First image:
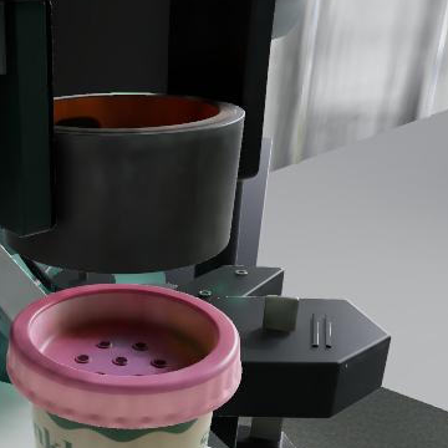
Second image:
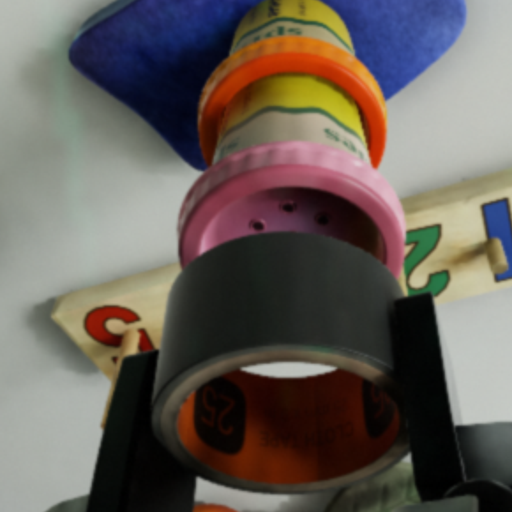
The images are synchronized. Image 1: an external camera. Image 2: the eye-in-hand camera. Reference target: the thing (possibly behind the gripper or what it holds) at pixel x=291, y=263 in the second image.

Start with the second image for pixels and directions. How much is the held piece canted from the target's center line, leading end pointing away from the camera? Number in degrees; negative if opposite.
-1
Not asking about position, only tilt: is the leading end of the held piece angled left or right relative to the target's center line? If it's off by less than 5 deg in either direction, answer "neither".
neither
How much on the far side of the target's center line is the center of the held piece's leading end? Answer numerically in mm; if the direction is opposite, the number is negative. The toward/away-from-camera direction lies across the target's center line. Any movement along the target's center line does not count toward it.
-3.6
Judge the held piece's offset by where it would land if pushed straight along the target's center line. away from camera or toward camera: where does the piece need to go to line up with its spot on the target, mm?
away from camera, 3.6 mm
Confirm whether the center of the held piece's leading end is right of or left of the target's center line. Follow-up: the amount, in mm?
0.3 mm left
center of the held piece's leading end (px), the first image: (113, 233)
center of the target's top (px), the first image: (120, 325)
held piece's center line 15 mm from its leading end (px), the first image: (115, 162)
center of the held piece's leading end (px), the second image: (288, 318)
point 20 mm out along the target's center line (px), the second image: (290, 330)
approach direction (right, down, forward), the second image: [-0.04, -0.70, 0.71]
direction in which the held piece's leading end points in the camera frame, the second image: [-0.05, -0.72, 0.69]
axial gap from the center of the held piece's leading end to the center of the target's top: 20.1 mm
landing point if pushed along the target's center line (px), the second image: (290, 250)
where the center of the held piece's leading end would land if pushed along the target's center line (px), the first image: (113, 318)
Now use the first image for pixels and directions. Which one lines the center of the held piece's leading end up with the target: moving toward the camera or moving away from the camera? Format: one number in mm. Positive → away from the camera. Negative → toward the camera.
-3.3
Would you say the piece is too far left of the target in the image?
Yes
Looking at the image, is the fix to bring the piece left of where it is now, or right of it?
The fix is to bring it right.
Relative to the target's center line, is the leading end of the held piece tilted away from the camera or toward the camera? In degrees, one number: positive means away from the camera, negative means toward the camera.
1
